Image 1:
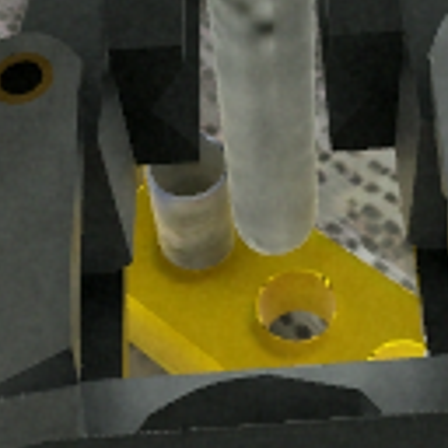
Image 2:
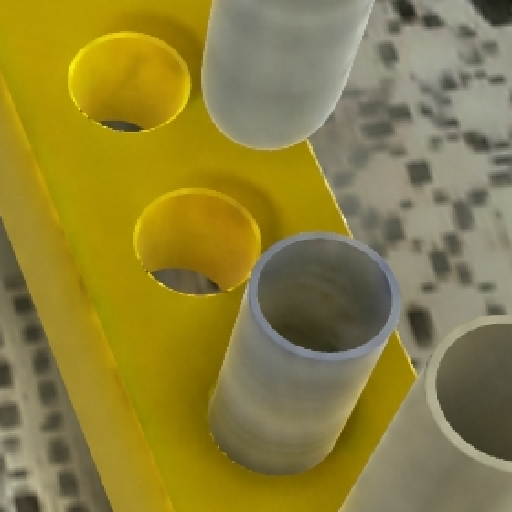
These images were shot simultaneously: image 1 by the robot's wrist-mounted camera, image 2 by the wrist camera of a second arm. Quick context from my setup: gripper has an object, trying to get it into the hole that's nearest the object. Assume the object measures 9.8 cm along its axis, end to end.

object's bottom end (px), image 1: (276, 231)
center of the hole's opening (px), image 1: (296, 304)
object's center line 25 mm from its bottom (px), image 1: (269, 138)
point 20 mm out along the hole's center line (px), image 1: (294, 253)
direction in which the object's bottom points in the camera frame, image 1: [0.02, 0.78, 0.62]
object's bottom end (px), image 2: (264, 105)
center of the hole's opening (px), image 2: (197, 241)
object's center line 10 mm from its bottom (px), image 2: (278, 51)
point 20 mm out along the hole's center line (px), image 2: (225, 141)
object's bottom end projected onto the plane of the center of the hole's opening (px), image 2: (219, 252)
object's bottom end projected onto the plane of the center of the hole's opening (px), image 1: (281, 305)
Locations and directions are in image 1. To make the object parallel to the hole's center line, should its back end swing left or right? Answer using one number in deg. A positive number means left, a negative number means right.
0
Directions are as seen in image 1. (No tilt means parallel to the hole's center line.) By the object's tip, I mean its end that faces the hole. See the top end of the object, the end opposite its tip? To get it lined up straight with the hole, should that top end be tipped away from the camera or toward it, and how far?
Toward the camera, 7 degrees.
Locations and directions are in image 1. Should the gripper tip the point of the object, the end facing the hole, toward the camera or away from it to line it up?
Away from it
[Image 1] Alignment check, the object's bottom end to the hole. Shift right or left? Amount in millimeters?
3.3 mm right
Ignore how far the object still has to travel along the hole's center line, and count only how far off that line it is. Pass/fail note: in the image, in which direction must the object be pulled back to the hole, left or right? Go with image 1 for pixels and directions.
Right
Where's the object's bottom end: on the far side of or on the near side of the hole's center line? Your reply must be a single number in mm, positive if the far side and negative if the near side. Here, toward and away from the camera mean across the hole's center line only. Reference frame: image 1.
0.0
